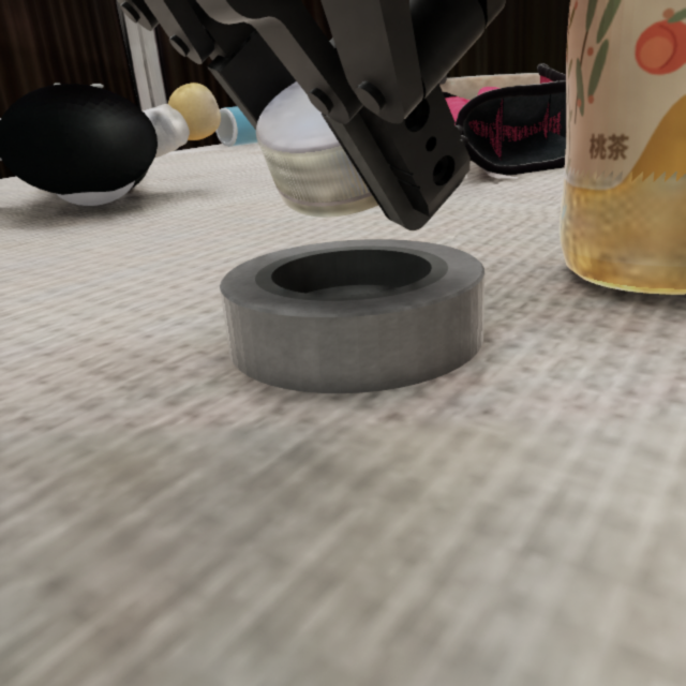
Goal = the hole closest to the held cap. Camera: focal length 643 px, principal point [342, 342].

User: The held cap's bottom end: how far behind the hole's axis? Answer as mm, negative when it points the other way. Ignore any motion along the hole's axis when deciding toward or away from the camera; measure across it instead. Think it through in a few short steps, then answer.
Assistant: Bottom at [353, 166], hole at [351, 269]
Gap along the axis ≈ 26.0 mm
Pushed straight in, it lands at [359, 265]
Its miss has a component of 3.7 px away from the viewer
Scale that way ≈ 1.03 px/mm
Offset = 3.7 / 1.03 = 3.6 mm
=> 3.6
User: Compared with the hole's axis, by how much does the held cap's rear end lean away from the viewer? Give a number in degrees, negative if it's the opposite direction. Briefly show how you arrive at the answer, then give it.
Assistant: If it were straight, the held cap would be seen about 83° from end-on
It's seen about 58° from end-on
Its rear end leans 83 - 58 = 25° toward the viewer, so its bottom points away from the viewer
=> -25
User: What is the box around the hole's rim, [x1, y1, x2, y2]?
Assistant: [271, 249, 431, 294]
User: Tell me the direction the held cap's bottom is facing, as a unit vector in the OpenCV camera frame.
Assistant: [0.29, 0.64, 0.71]
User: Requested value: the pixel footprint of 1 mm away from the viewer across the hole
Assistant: 1.0
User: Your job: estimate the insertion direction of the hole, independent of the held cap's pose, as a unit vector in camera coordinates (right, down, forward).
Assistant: [0.06, 0.92, 0.38]
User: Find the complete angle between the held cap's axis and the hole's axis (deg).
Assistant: 29 degrees
